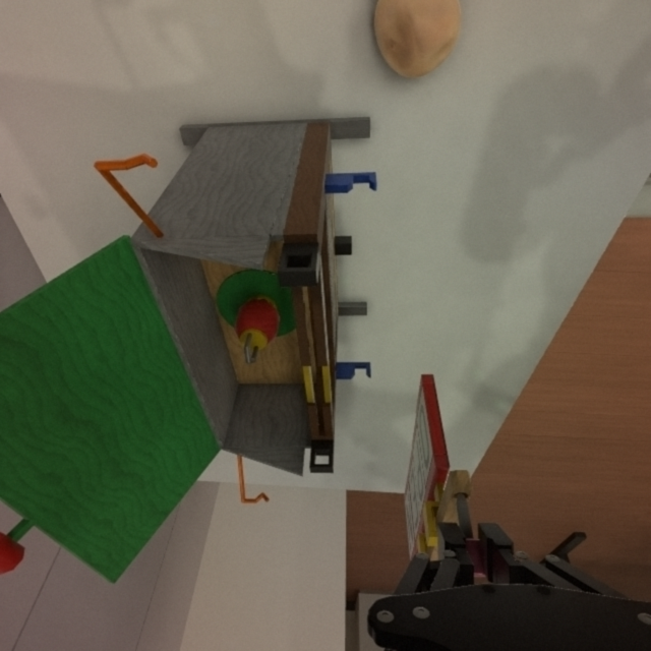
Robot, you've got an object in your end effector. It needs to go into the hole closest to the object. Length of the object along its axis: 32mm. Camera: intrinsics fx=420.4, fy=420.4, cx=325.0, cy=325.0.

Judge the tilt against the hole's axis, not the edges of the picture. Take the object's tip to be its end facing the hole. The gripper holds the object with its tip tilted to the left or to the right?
The tip is tilted to the right.
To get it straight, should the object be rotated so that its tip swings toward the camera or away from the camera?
Away from the camera
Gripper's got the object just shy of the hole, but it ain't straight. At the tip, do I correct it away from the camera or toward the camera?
Away
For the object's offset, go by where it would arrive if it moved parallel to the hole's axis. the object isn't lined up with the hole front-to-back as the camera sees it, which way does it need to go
back, away from the camera
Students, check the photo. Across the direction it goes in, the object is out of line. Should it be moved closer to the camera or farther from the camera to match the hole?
Farther
